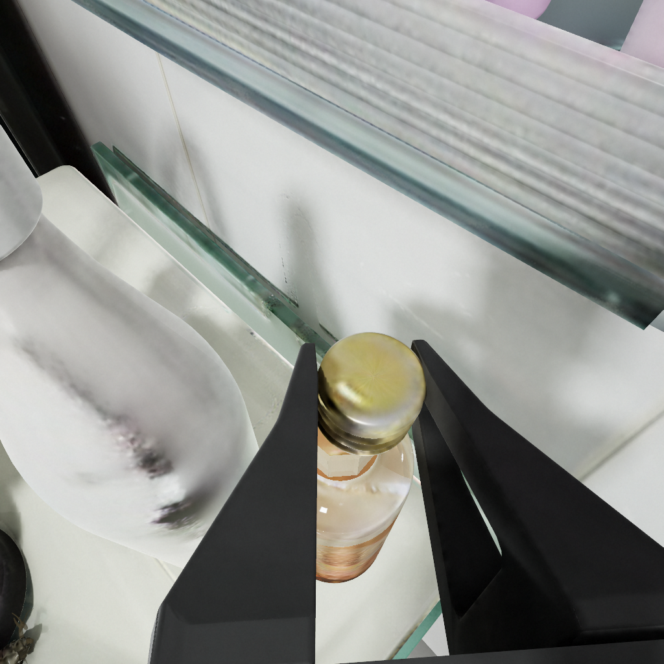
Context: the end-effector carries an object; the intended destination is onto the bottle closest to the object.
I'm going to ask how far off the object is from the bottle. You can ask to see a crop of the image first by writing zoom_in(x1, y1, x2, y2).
zoom_in(270, 310, 460, 500)
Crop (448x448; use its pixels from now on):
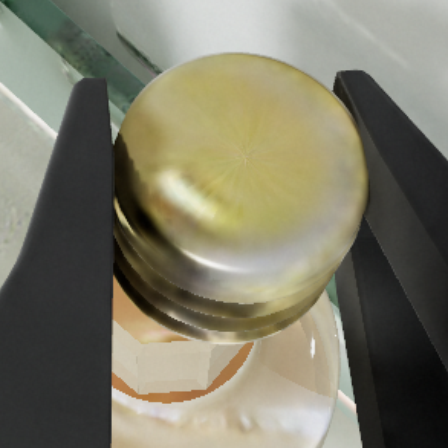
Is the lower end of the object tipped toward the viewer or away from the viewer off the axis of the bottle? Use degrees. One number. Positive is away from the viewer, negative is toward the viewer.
1.0
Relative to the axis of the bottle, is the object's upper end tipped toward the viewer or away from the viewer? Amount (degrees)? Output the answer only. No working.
toward, 1.0°
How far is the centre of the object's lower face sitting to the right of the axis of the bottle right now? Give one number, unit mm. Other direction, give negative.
5.7
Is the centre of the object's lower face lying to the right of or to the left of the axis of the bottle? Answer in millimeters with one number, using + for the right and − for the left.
5.7
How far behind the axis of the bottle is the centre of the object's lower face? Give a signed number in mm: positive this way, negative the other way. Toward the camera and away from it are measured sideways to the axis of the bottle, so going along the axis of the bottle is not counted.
3.1
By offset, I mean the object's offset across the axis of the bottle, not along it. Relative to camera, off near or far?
Far
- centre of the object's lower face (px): (220, 228)
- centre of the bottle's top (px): (166, 269)
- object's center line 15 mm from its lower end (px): (238, 170)
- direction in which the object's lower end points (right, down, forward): [-0.07, 0.51, 0.86]
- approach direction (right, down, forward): [0.01, 0.53, 0.85]
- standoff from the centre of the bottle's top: 5.5 mm
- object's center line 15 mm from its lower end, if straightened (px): (227, 166)
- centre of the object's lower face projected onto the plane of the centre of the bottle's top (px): (217, 247)
